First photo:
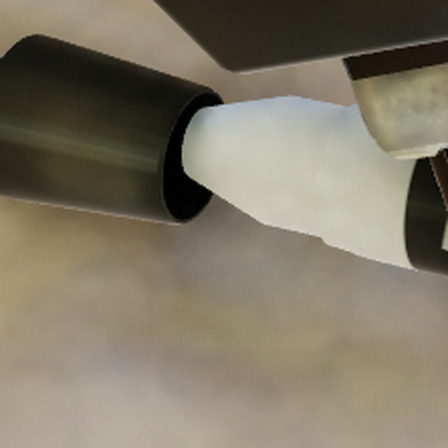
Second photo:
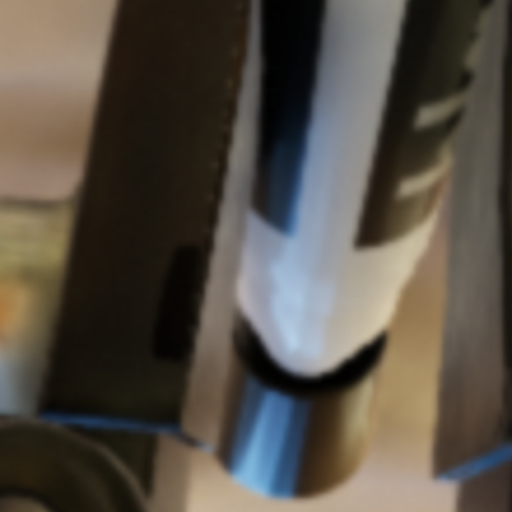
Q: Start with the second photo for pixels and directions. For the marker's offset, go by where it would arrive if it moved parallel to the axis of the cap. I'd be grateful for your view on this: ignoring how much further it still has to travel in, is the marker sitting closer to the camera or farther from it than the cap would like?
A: closer
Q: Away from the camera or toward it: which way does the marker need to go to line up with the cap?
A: away
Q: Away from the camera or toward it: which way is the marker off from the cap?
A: toward
